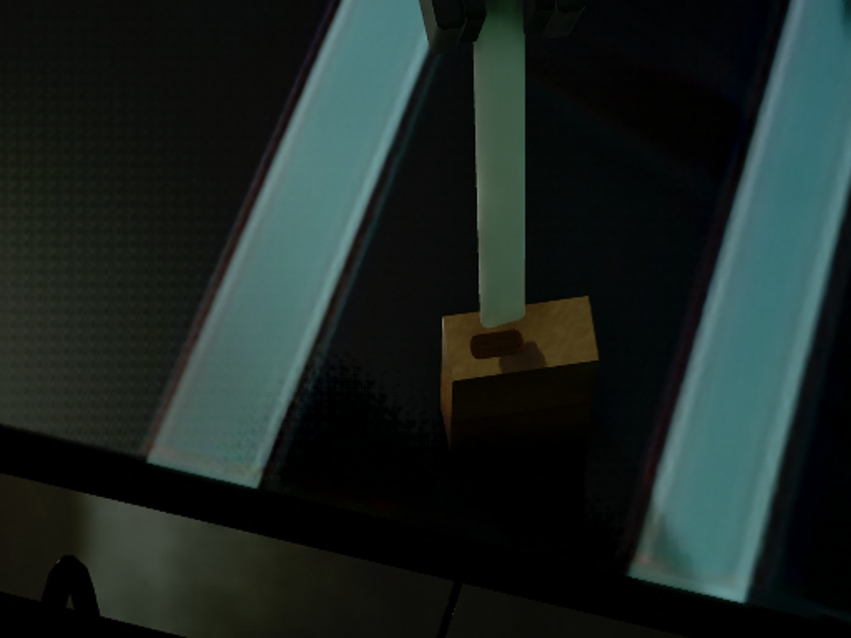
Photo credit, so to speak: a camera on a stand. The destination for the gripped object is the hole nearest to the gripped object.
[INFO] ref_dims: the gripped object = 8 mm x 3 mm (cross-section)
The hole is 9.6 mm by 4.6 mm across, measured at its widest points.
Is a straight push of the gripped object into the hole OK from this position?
Not yet. Tilt the gripped object's rear end 3.2 degrees right and 15.1 degrees towards the camera, pivoting on its leading end. Roll it 9.4 degrees clockwise, as seen from its rear end. Shift the gripped object 4 mm towards the camera. Then slide it straight in.
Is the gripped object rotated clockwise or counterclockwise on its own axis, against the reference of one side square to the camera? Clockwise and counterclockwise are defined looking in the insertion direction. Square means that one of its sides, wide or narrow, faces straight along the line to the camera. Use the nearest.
Counterclockwise
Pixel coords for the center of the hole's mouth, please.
(496, 344)
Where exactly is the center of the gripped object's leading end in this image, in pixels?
(502, 316)
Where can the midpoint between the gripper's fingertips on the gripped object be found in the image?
(505, 26)
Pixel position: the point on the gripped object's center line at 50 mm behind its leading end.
(500, 159)
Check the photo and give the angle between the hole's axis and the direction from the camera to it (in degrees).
14.9 degrees
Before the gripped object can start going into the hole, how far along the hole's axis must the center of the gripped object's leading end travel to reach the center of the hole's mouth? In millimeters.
Hard to tell when looking along the axis: roughly 0 to 37 mm. A side view would help.
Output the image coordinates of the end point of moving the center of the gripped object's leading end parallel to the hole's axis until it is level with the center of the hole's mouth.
(501, 321)
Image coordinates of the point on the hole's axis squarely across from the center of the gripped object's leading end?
(497, 339)
